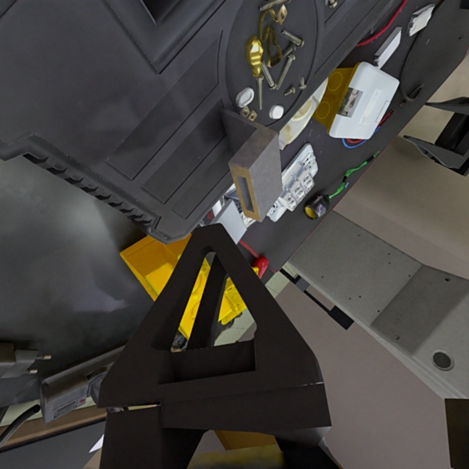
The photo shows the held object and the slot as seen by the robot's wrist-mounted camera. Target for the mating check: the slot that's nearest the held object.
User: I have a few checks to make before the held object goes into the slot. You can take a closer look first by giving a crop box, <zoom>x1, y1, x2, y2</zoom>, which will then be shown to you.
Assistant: <zoom>180, 150, 280, 250</zoom>
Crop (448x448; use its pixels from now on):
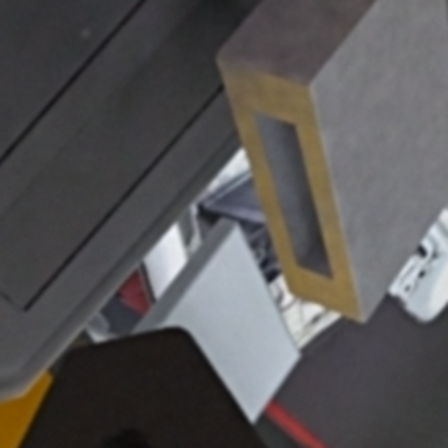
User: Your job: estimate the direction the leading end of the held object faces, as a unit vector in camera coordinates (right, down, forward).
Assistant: [0.55, -0.76, 0.35]
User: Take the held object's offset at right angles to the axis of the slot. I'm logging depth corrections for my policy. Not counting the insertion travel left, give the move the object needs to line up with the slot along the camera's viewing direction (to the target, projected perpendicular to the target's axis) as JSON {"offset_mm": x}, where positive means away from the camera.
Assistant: {"offset_mm": 2}
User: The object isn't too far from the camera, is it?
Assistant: No, it isn't.
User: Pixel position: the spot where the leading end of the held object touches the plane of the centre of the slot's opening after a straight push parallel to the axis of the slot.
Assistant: (323, 211)
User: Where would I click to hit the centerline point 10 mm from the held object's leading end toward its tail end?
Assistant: (222, 348)
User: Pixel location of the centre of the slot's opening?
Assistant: (296, 201)
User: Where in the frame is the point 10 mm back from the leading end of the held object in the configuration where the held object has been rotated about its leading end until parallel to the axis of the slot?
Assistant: (221, 347)
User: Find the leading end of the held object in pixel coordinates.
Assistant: (264, 290)
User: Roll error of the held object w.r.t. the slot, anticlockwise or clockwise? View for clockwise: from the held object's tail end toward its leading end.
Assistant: Anticlockwise
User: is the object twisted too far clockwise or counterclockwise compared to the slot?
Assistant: counterclockwise
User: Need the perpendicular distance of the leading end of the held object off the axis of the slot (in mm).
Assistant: 4 mm
